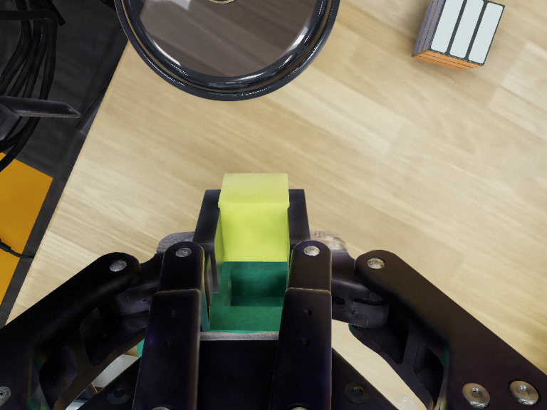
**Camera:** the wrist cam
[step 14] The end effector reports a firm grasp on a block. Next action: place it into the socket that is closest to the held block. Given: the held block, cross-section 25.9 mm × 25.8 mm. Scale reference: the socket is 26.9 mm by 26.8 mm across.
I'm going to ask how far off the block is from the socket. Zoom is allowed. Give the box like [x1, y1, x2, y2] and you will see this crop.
[150, 150, 390, 390]
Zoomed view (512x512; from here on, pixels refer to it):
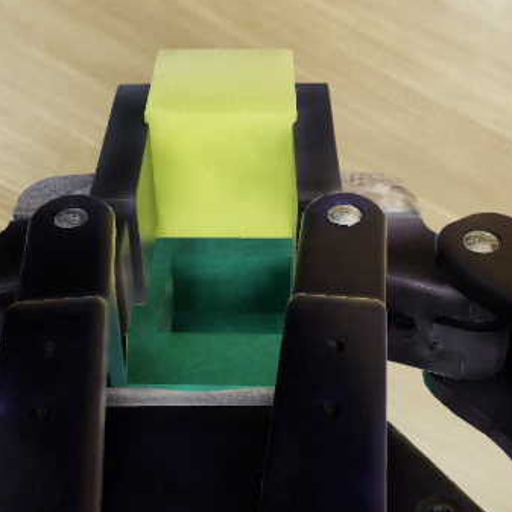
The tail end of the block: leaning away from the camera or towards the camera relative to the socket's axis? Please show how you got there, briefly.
Leading end at (225, 199)
20 mm back along its center line: (223, 109)
If it were straight, that would be at (224, 106)
The difference has a component of 2.6 px towards the camera
At about 2.36 px/mm, that's 2.6 / 2.36 = 1.1 mm
Its tail end leans asin(1.1 / 20) = 3° that way, so its leading end points away from the camera
Answer: Towards
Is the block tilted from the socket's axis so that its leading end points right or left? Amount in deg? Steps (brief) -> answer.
Leading end at (225, 199)
20 mm back along its center line: (223, 109)
If it were straight, that would be at (224, 106)
The difference has a component of 0.4 px left
At about 5.42 px/mm, that's 0.4 / 5.42 = 0.1 mm
Its tail end leans asin(0.1 / 20) = 0° that way
Answer: 0 degrees
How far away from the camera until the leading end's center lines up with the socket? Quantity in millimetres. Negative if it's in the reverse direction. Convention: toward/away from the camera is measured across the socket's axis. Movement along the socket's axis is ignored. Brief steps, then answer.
Leading end at (225, 199), socket at (228, 292)
Gap along the axis ≈ 26.0 mm
Pushed straight in, it lands at (227, 307)
Its miss has a component of 14.8 px towards the camera
Scale that way ≈ 2.95 px/mm
Offset = 14.8 / 2.95 = 5.0 mm
Answer: 5.0
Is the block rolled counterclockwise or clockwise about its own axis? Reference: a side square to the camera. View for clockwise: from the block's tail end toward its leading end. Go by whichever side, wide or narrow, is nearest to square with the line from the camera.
Clockwise
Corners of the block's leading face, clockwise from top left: (164, 163), (290, 163), (293, 239), (152, 239)
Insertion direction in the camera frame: [0.00, 0.90, 0.44]
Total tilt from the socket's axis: 3 degrees
